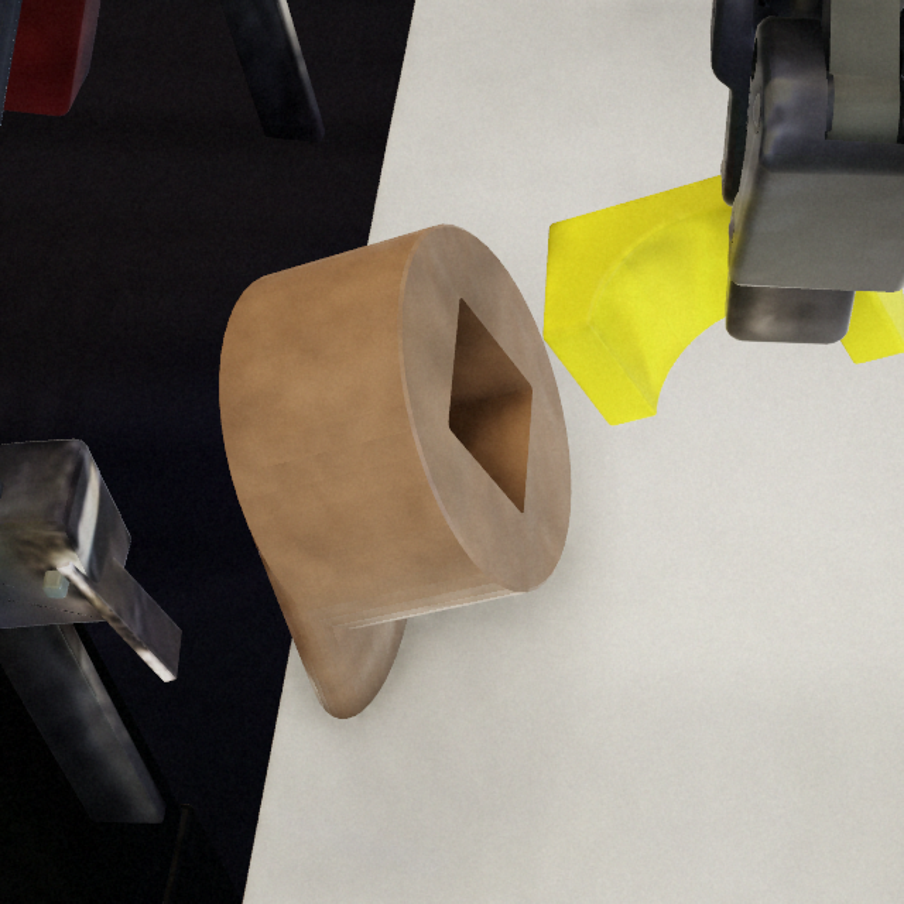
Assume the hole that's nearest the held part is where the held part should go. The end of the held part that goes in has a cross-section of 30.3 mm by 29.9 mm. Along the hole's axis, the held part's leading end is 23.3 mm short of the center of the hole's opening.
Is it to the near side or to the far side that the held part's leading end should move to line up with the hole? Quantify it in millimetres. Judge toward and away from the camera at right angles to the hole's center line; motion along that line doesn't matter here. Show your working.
Leading end at x=577, y=326, hole at x=492, y=406
Gap along the axis ≈ 23.3 mm
Pushed straight in, it lands at x=471, y=354
Its miss has a component of 7.7 px to the near side
Scale that way ≈ 2.0 px/mm
Offset = 7.7 / 2.0 = 3.8 mm
So: Far side, 3.8 mm
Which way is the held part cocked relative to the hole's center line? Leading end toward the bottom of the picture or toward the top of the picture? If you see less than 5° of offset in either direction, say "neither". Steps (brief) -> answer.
Leading end at x=577, y=326
30 mm back along its center line: x=721, y=284
If it were straight, that would be at x=722, y=287
The difference has a component of 3.1 px toward the top of the picture
At about 5.33 px/mm, that's 3.1 / 5.33 = 0.6 mm
Its tail end leans asin(0.6 / 30) = 1° that way, so its leading end points toward the bottom of the picture
So: neither
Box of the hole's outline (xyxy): [447, 294, 532, 517]
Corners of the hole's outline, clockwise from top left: x=459, y=294, x=532, y=387, x=524, y=517, x=447, y=427
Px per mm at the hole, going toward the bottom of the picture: 5.0
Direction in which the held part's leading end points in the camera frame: [-0.88, 0.23, 0.42]
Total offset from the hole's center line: 11.7 mm
